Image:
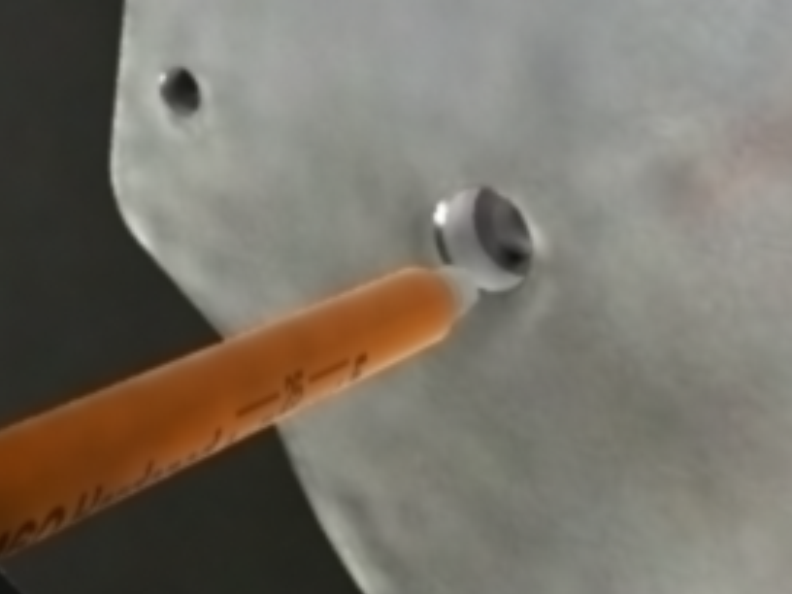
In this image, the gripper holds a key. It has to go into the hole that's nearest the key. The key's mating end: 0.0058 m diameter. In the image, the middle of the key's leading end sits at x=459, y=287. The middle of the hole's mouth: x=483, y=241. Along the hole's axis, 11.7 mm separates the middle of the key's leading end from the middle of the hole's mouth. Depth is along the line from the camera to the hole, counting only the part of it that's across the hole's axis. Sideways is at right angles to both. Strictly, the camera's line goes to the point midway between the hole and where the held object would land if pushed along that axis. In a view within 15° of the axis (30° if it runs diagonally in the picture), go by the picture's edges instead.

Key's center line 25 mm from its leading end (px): x=367, y=329
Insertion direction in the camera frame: [0.70, -0.17, 0.69]
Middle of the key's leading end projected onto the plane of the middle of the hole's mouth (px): x=522, y=257
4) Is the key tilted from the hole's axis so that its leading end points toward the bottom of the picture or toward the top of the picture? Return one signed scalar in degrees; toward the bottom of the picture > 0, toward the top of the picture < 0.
+0.6
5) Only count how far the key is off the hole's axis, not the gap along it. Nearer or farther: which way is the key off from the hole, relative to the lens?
Nearer
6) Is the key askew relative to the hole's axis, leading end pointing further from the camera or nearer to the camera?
Further
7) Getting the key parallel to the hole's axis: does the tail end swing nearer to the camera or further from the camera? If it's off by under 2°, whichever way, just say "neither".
Further
